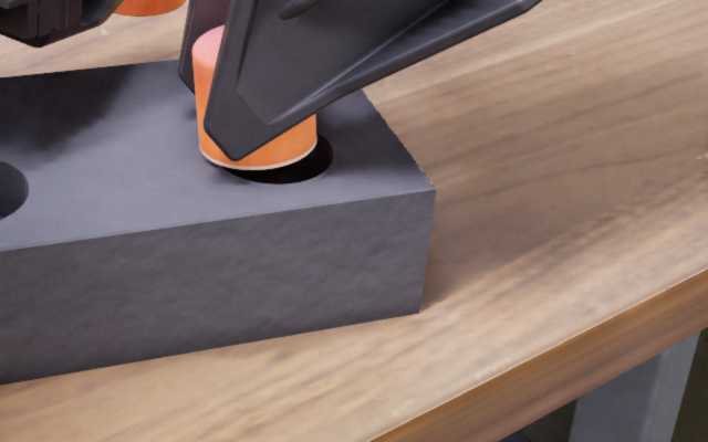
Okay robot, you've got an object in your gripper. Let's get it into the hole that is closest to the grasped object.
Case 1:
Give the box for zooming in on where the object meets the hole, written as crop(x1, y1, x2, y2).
crop(100, 0, 390, 290)
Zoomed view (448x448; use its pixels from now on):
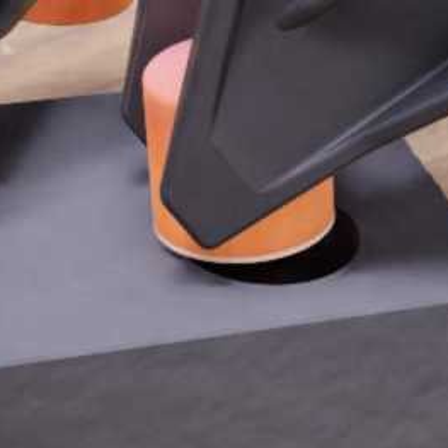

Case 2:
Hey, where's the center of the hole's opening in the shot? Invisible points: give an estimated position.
(266, 233)

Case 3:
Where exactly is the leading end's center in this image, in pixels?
(244, 219)

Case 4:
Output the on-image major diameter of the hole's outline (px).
187 px

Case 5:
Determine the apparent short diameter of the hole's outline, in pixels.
99 px

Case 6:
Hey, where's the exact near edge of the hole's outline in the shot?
(264, 284)

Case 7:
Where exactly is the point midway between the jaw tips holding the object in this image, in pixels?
(161, 181)

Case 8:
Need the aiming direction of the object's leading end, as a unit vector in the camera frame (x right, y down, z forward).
[0.03, 0.85, 0.52]

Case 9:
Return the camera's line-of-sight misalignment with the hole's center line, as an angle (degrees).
58°

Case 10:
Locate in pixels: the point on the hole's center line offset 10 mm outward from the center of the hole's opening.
(270, 176)

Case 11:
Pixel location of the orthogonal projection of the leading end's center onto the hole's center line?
(267, 222)

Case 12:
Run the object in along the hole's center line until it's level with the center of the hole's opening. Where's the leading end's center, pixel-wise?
(243, 230)

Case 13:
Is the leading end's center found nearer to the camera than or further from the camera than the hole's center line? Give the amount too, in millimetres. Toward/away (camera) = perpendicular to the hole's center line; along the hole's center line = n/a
Further, 0.4 mm

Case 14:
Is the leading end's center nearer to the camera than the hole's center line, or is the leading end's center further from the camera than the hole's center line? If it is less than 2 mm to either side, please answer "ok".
ok

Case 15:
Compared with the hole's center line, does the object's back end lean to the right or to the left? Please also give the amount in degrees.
Left, 6°

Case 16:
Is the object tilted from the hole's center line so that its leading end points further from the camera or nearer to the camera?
Nearer

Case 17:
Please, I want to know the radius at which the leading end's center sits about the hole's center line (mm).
3.5 mm
